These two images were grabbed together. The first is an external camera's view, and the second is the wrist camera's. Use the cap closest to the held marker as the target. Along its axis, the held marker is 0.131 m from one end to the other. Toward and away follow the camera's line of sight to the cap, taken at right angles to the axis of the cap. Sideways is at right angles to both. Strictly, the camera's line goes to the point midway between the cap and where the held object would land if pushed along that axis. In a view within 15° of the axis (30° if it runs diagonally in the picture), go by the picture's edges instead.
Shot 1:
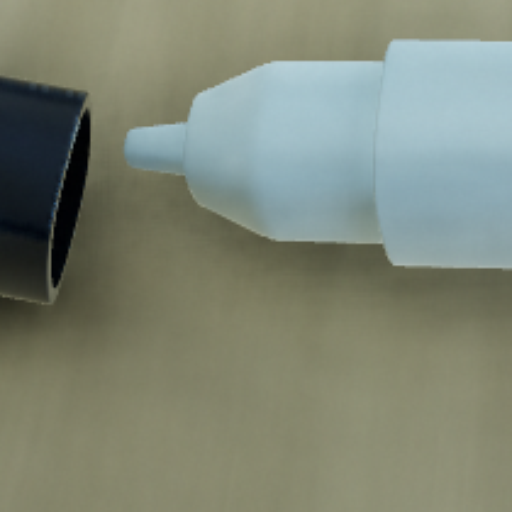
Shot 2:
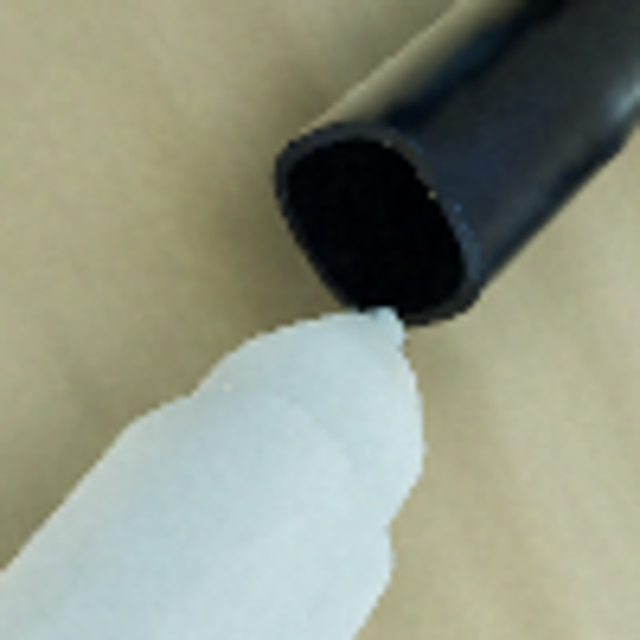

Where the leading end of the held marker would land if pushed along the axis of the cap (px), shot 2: (412, 297)
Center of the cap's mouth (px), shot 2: (373, 229)
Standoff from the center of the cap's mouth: 4 mm
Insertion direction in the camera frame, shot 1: [-0.98, -0.18, 0.03]
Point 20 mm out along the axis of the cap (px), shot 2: (212, 373)
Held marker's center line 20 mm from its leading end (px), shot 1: (337, 152)
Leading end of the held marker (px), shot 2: (386, 322)

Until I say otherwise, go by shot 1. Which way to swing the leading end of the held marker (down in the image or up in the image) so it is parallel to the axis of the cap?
Up

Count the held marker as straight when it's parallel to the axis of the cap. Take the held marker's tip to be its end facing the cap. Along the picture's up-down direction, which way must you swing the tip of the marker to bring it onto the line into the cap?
Upward
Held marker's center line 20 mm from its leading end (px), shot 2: (283, 467)

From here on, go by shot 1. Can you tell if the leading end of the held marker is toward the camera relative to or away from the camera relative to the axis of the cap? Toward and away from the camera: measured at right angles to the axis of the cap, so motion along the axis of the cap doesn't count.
Away
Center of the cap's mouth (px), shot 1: (71, 198)

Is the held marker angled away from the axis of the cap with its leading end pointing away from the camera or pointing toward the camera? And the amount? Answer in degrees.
13° away

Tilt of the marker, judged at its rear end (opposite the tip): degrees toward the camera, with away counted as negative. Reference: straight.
13°
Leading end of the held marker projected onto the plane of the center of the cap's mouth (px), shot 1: (86, 141)
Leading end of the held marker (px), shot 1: (124, 148)
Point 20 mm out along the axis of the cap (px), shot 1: (289, 239)

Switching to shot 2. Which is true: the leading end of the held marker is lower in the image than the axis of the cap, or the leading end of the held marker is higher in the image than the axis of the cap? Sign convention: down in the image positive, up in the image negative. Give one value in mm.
+6

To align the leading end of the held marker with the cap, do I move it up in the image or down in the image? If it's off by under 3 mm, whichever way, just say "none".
Up
